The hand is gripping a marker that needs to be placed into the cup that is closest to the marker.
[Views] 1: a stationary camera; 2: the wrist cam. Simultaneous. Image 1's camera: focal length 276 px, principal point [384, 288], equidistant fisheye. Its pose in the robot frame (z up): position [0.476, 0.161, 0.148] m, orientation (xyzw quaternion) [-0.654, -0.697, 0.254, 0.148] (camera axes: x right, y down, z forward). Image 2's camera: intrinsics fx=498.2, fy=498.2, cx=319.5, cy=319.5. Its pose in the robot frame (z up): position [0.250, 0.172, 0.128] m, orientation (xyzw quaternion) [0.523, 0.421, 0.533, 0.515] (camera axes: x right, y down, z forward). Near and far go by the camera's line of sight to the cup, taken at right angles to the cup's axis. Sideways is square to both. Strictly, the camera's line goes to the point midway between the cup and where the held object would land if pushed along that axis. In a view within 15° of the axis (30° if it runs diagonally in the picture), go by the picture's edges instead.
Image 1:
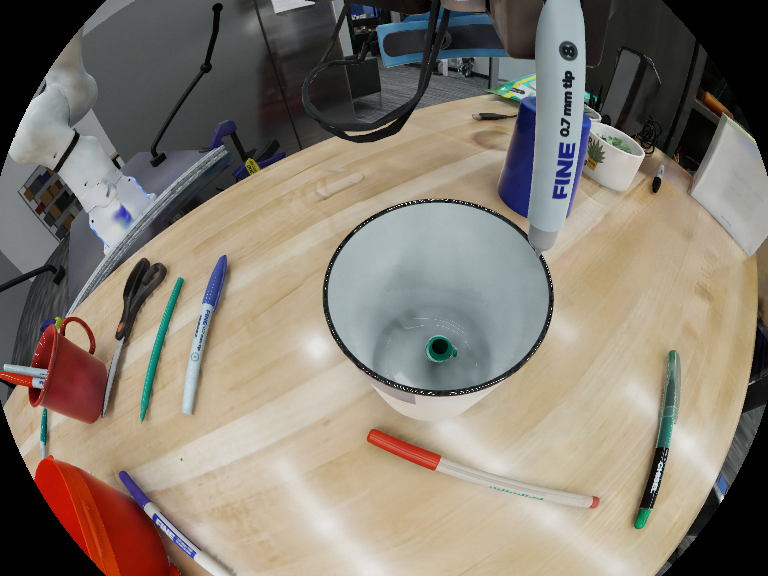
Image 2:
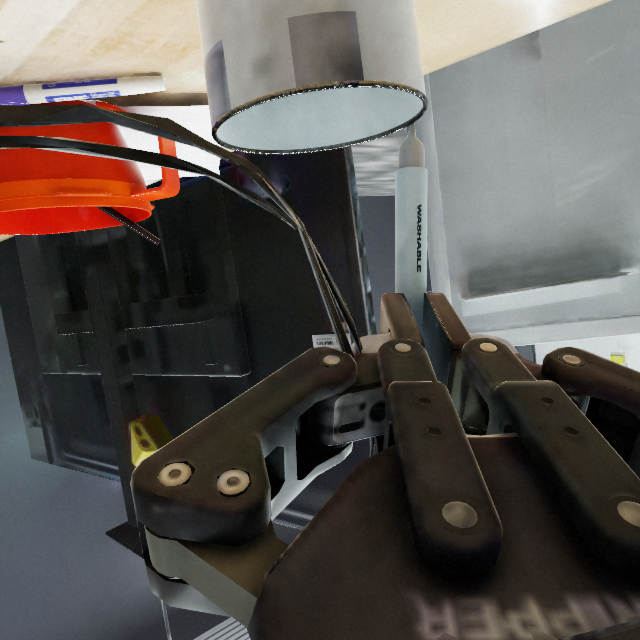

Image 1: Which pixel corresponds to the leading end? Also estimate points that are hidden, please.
[537, 256]

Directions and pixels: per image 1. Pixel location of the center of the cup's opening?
[440, 274]

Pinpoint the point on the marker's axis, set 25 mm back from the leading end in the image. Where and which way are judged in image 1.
[551, 187]

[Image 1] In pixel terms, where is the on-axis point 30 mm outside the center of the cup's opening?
[444, 194]

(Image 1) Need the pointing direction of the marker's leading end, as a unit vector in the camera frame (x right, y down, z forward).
[0.23, 0.61, 0.76]

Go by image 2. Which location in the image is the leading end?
[411, 126]

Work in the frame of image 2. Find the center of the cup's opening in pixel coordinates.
[319, 126]

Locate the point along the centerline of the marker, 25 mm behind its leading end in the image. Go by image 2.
[410, 201]

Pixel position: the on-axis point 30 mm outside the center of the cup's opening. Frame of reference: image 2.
[330, 214]

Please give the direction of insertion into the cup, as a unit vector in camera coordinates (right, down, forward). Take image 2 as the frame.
[-0.12, -0.99, -0.10]

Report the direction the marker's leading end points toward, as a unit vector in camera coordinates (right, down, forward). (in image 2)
[0.00, -1.00, -0.04]

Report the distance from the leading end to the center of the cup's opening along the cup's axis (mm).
5.2 mm

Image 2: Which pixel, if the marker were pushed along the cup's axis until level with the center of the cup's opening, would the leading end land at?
[409, 109]

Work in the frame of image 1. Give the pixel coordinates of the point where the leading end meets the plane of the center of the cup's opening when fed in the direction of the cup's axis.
[532, 267]

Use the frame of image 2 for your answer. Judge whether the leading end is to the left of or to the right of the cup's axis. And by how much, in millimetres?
right, 30.6 mm

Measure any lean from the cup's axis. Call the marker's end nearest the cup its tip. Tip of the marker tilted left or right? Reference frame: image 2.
Right

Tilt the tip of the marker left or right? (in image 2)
Left

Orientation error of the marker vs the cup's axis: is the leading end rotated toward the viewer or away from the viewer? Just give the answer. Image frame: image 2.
away

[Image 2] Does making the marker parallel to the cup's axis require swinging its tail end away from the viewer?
yes

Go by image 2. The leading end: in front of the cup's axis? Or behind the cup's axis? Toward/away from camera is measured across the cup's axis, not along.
in front

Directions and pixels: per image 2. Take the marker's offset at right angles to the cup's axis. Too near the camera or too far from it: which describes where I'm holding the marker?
Too near the camera.
